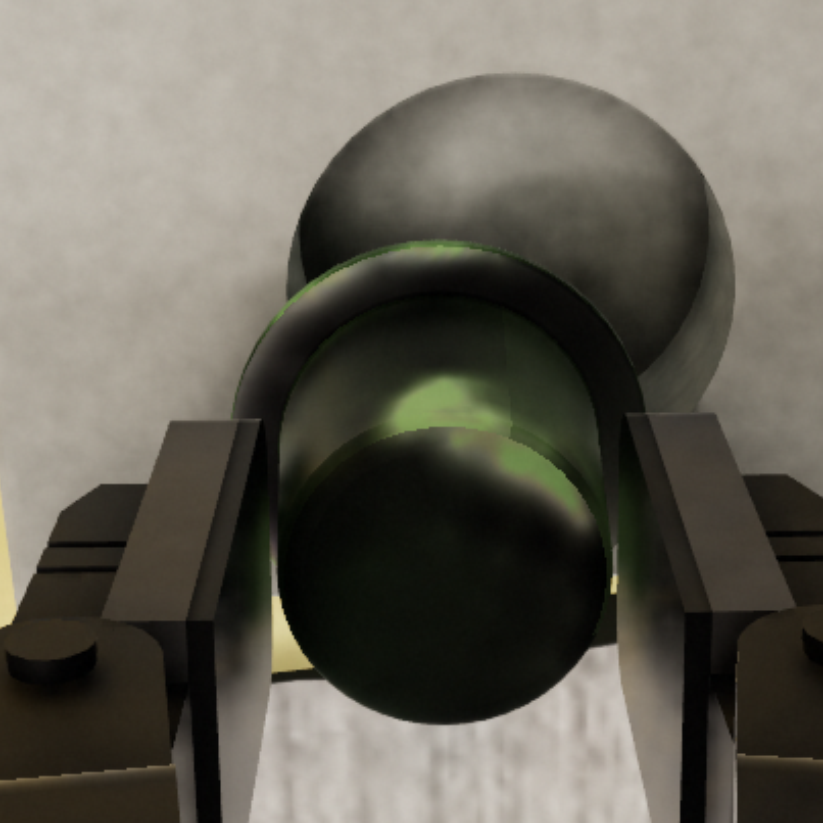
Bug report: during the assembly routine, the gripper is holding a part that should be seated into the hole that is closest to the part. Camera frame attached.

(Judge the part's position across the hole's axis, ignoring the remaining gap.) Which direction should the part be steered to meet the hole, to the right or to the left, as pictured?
It should be steered to the right.

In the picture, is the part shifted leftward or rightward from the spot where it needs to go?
It's shifted leftward.

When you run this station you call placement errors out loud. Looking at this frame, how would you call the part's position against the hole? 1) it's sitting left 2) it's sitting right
1

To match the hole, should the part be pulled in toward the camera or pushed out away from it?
Pulled in
